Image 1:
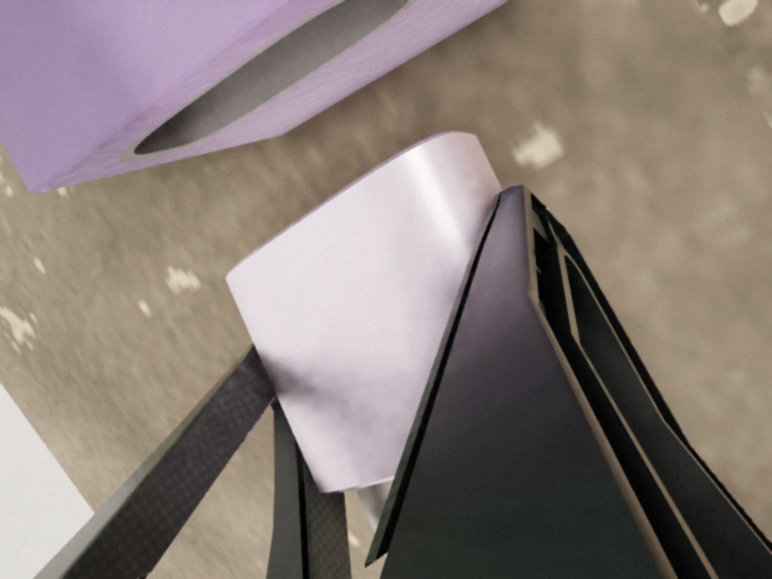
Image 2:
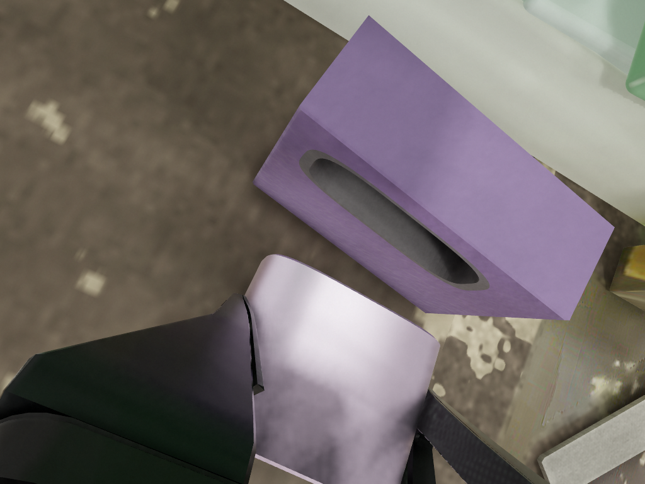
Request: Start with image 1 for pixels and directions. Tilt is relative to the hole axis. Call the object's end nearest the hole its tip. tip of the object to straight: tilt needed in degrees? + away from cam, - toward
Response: -14°
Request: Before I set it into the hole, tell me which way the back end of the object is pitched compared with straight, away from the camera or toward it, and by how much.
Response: Toward the camera by 14°
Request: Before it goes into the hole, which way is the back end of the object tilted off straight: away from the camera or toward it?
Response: The back end is tilted 14° toward the camera.
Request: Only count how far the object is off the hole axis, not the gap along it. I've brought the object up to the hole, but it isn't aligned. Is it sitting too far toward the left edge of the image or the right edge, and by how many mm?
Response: The right edge, 2.6 mm
